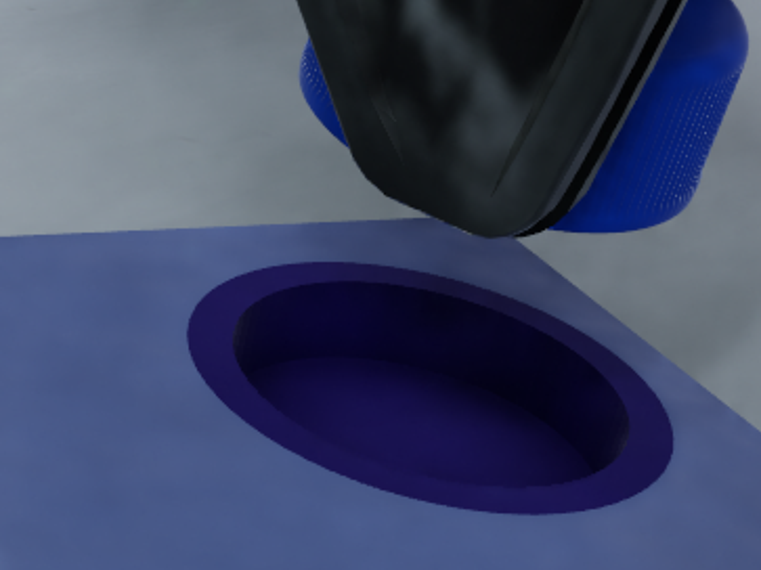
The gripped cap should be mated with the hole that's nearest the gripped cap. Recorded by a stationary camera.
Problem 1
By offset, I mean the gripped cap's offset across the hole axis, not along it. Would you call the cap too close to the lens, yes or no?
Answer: Yes
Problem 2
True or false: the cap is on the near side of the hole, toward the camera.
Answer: True
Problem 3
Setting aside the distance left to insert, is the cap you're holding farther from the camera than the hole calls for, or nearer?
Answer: Nearer
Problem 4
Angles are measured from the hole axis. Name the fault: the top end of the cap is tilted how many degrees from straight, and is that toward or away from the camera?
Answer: 5 degrees toward the camera
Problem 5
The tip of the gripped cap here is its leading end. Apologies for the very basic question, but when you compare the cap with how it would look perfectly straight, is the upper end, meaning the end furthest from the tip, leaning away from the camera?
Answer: No
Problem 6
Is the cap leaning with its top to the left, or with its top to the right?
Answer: Top to the right
